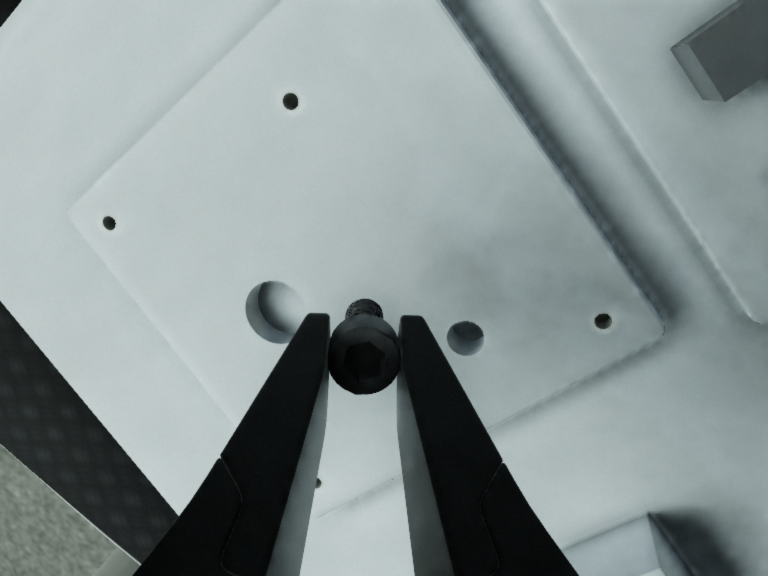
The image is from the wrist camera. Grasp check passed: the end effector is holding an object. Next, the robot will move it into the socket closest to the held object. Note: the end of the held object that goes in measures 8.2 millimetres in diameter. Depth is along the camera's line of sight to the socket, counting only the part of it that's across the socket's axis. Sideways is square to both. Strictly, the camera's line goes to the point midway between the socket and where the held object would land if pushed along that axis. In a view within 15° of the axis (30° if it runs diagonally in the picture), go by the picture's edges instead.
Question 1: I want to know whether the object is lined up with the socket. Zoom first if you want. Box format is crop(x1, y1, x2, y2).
crop(210, 100, 570, 460)
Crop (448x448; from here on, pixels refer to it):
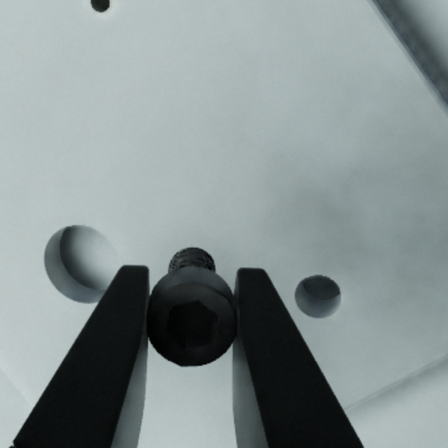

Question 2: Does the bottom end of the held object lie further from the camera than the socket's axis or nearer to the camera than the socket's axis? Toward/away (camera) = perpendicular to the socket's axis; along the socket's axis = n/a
nearer

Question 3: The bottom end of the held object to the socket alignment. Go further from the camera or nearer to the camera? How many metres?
further, 0.001 m

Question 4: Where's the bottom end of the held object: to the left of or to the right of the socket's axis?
left

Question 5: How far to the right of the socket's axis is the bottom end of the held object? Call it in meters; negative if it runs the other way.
-0.023

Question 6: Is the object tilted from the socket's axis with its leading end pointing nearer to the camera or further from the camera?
further

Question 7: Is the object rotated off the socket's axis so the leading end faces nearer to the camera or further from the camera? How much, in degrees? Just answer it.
further, 10.3 deg

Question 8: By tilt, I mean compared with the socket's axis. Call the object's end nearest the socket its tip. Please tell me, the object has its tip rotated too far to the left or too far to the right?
Too far to the left.

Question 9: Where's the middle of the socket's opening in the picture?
[318, 297]

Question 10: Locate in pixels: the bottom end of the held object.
[192, 268]

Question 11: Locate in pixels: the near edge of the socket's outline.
[328, 278]

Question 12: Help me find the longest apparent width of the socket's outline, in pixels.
46 px

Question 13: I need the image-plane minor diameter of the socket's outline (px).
42 px

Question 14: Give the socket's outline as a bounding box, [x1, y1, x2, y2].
[295, 275, 340, 318]

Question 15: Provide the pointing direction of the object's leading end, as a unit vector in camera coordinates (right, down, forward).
[-0.03, -0.24, 0.97]

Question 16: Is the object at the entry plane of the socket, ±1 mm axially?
no

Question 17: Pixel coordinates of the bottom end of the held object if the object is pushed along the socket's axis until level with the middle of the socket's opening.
[215, 239]
